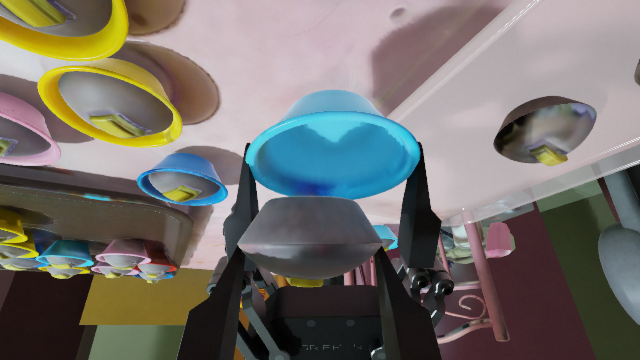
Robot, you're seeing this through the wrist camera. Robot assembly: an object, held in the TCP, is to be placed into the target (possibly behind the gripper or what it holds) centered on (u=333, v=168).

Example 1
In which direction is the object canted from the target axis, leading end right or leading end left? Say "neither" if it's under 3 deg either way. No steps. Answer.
neither
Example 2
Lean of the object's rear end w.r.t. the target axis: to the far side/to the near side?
far side
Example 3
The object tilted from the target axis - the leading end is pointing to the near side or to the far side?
near side
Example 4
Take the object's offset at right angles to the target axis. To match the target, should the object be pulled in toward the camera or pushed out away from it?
Pulled in
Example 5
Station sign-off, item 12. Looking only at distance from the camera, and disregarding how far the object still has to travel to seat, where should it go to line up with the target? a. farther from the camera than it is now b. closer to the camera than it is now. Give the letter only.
b
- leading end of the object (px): (312, 201)
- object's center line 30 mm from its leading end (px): (311, 270)
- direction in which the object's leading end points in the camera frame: [0.01, -0.98, 0.19]
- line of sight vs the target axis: 61.3 deg
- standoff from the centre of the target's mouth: 12.6 mm
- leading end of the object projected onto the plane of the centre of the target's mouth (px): (312, 176)
